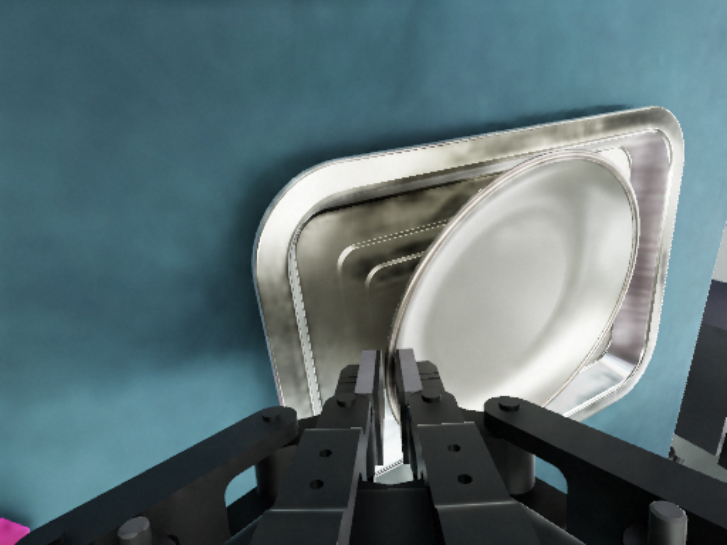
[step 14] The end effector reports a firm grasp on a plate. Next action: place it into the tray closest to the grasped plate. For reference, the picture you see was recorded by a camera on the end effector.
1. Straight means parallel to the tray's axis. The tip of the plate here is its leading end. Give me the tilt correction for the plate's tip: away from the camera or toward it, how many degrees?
Away from the camera, 4.9°
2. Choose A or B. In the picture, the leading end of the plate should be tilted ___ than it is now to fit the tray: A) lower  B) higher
A
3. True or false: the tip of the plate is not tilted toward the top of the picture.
False
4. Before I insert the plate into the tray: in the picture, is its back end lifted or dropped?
Dropped
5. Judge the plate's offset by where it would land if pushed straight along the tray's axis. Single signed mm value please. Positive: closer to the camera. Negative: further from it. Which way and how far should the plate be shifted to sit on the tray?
-31.6
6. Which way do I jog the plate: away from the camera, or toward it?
away
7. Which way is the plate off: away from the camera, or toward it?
toward
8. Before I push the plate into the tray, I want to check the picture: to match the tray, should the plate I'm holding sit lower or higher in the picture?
lower
